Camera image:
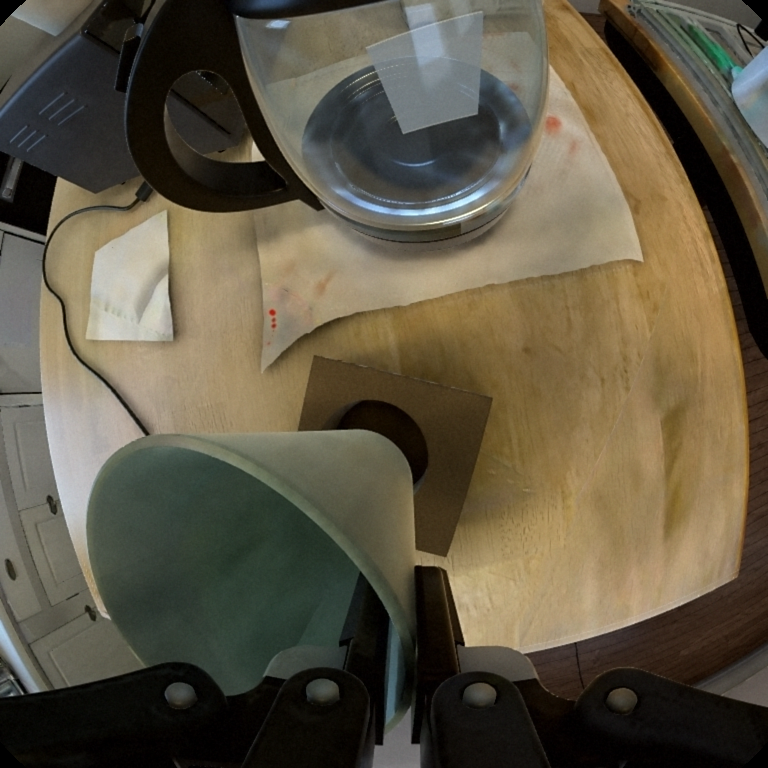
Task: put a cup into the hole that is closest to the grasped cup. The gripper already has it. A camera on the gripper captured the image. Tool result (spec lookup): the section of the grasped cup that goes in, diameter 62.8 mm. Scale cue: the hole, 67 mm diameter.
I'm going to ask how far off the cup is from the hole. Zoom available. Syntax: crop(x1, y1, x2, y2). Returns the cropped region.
crop(130, 360, 460, 690)
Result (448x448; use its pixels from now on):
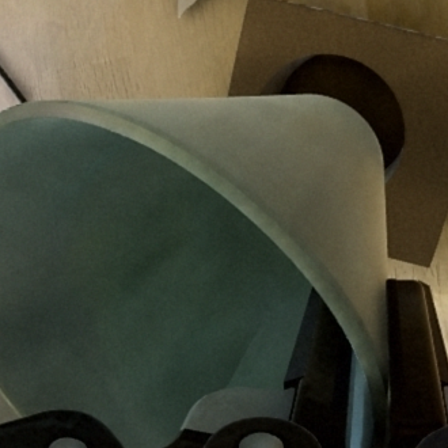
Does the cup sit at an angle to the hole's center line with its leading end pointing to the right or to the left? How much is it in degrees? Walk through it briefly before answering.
Leading end at (312, 164)
50 mm back along its center line: (268, 211)
If it were straight, that would be at (269, 208)
The difference has a component of 1.3 px to the left
At about 3.32 px/mm, that's 1.3 / 3.32 = 0.4 mm
Its back end leans asin(0.4 / 50) = 0° that way
Answer: 0 degrees
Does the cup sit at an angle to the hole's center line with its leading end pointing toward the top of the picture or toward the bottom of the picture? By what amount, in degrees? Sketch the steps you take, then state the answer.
Leading end at (312, 164)
50 mm back along its center line: (268, 211)
If it were straight, that would be at (269, 208)
The difference has a component of 2.3 px toward the bottom of the picture
At about 3.21 px/mm, that's 2.3 / 3.21 = 0.7 mm
Its back end leans asin(0.7 / 50) = 1° that way, so its leading end points toward the top of the picture
Answer: Up, 1 degree
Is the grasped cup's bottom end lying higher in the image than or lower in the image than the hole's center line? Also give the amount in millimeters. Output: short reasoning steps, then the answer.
Leading end at (312, 164), hole at (326, 132)
Gap along the axis ≈ 25.1 mm
Pushed straight in, it lands at (327, 148)
Its miss has a component of 16.6 px toward the bottom of the picture
Scale that way ≈ 2.26 px/mm
Offset = 16.6 / 2.26 = 7.3 mm
Answer: Lower, 7.3 mm
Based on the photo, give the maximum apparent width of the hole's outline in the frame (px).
156 px
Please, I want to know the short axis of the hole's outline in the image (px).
147 px
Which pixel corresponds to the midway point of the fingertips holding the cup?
(370, 323)
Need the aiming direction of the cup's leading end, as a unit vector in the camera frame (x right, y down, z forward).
[0.19, -0.02, 0.98]
